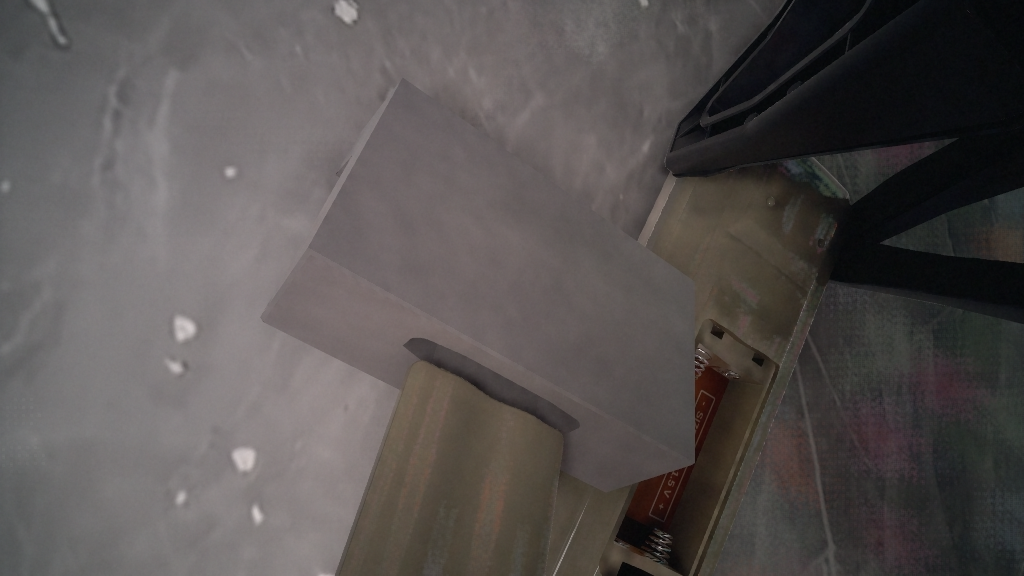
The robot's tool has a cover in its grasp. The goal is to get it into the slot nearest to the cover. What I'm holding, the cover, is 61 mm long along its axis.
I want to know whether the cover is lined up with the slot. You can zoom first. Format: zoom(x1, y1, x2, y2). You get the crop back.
zoom(310, 186, 700, 576)
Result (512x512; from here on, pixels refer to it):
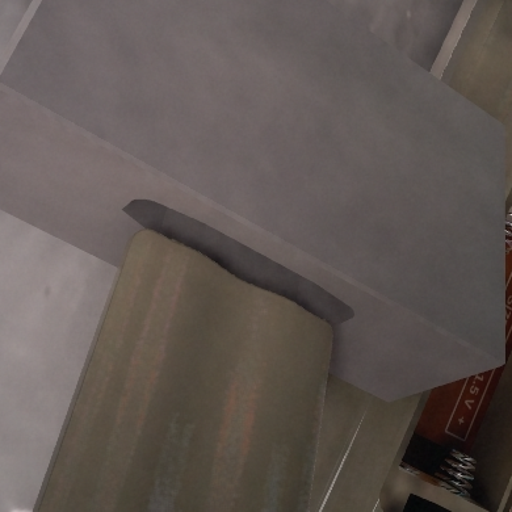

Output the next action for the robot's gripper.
It's lined up and straight, so slide it straight in.

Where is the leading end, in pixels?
[240, 269]

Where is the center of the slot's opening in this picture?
[244, 264]

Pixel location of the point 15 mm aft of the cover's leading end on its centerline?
[207, 410]

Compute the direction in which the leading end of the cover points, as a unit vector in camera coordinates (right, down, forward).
[0.18, -0.75, 0.64]

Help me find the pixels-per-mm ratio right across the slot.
9.7

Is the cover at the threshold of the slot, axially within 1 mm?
Yes

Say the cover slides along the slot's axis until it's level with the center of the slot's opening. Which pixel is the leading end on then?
[241, 265]

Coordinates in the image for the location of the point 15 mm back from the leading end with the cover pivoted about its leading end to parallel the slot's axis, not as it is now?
[206, 410]

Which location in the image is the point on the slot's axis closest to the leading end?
[243, 268]
